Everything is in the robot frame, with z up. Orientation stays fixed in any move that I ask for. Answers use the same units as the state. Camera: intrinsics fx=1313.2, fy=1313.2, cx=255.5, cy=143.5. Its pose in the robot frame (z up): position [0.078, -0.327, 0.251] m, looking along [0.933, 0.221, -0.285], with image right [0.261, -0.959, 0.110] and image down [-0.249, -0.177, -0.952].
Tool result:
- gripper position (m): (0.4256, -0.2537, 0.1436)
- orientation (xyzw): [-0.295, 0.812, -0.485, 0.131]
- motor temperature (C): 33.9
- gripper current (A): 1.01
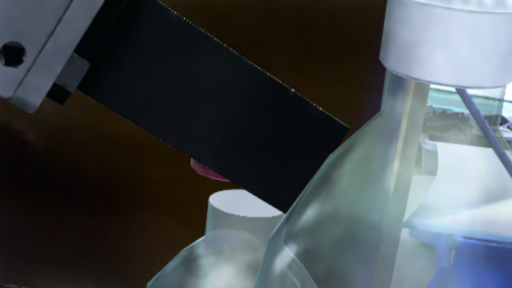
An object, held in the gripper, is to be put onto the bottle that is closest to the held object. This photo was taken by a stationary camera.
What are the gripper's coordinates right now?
(0.4256, -0.2537, 0.1436)
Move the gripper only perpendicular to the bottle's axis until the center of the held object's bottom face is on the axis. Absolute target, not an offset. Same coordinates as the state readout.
(0.4223, -0.2591, 0.1436)
